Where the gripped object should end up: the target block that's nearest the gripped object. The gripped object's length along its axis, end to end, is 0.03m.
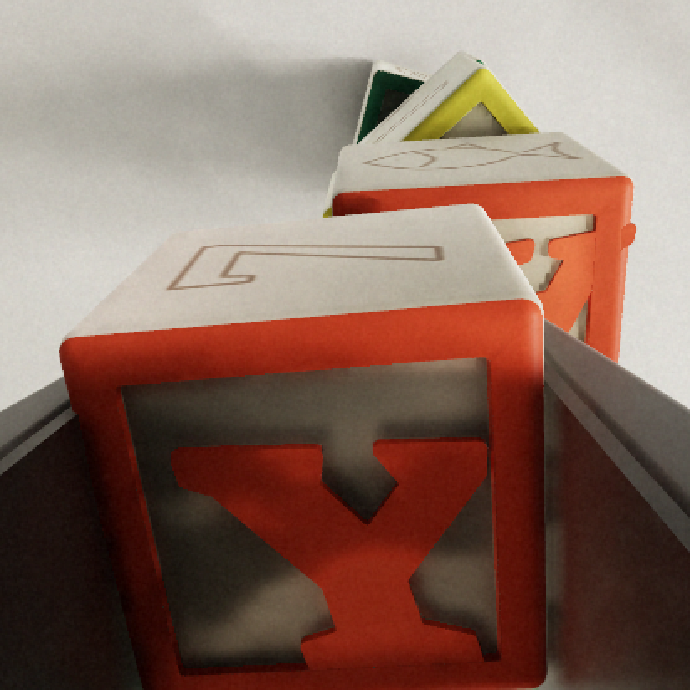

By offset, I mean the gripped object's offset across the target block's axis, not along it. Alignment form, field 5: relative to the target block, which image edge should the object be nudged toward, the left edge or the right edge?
Right edge
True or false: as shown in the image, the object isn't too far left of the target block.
False
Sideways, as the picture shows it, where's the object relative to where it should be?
Too far left
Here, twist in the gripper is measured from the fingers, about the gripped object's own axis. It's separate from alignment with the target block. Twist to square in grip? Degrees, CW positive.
+1.5°
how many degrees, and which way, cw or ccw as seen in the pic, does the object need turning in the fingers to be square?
1.5° cw
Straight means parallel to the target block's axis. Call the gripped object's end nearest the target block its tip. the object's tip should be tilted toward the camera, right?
yes
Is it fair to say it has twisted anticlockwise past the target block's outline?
Yes
